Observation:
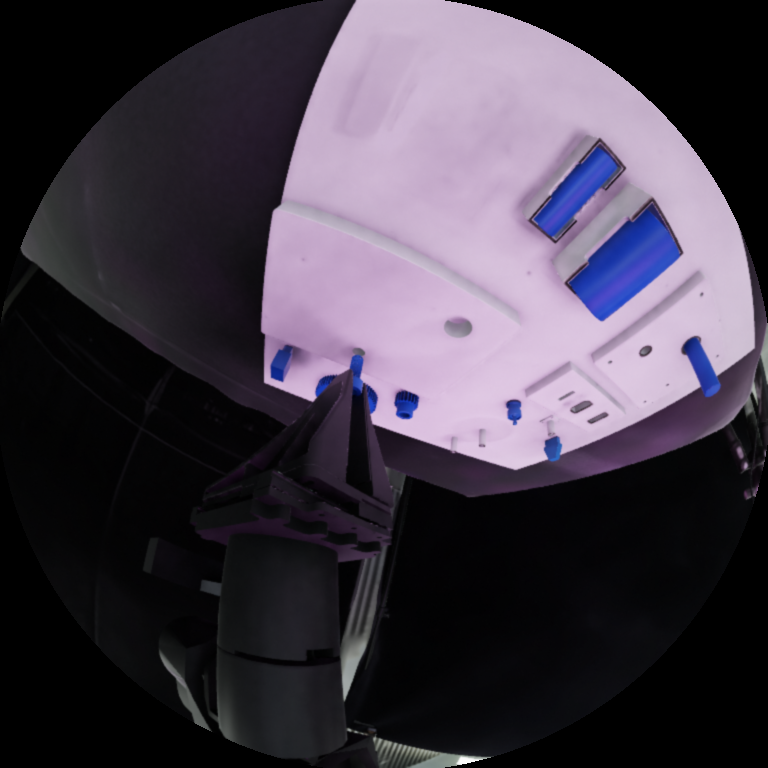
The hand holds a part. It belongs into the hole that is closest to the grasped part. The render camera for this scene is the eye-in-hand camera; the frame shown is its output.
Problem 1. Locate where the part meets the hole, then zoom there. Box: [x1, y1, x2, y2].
[310, 310, 410, 410]
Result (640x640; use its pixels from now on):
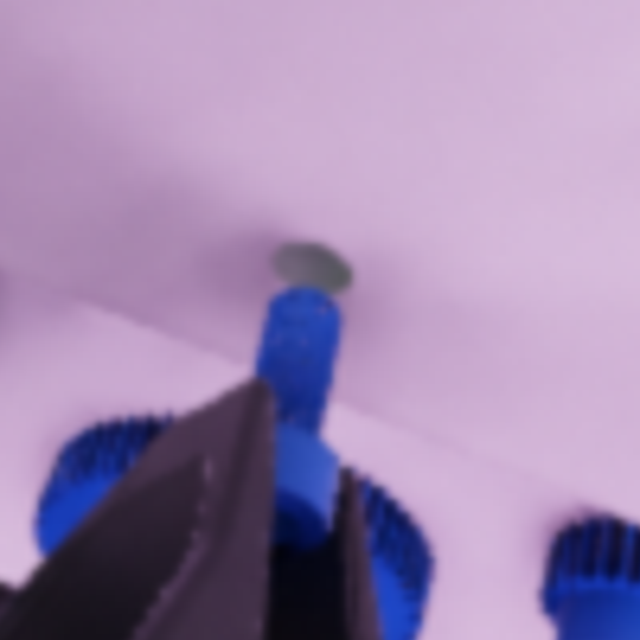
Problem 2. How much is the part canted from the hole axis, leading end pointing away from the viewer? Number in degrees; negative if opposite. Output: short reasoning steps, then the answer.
Leading end at (305, 313)
20 mm back along its center line: (278, 460)
If it were straight, that would be at (257, 466)
The difference has a component of 10.4 px toward the viewer
At about 5.19 px/mm, that's 10.4 / 5.19 = 2.0 mm
Its back end leans asin(2.0 / 20) = 6° that way, so its leading end points away from the viewer
So: 6
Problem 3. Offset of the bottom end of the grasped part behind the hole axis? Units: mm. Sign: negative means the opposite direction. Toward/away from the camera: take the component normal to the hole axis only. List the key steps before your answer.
Leading end at (305, 313), hole at (310, 270)
Gap along the axis ≈ 8.1 mm
Pushed straight in, it lands at (323, 257)
Its miss has a component of 16.8 px toward the viewer
Scale that way ≈ 5.58 px/mm
Offset = 16.8 / 5.58 = 3.0 mm
So: -3.0
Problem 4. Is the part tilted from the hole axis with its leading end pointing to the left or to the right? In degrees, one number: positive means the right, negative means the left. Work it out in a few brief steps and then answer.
Leading end at (305, 313)
20 mm back along its center line: (278, 460)
If it were straight, that would be at (257, 466)
The difference has a component of 17.8 px to the right
At about 9.96 px/mm, that's 17.8 / 9.96 = 1.8 mm
Its back end leans asin(1.8 / 20) = 5° that way, so its leading end points to the left
So: -5
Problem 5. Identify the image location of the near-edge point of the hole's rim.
(318, 246)
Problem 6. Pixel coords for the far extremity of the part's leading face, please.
(298, 338)
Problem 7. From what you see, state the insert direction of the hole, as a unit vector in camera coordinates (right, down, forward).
[0.19, -0.82, 0.54]
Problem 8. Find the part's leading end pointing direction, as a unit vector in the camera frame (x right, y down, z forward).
[0.08, -0.79, 0.61]
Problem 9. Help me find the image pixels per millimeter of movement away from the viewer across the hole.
5.5
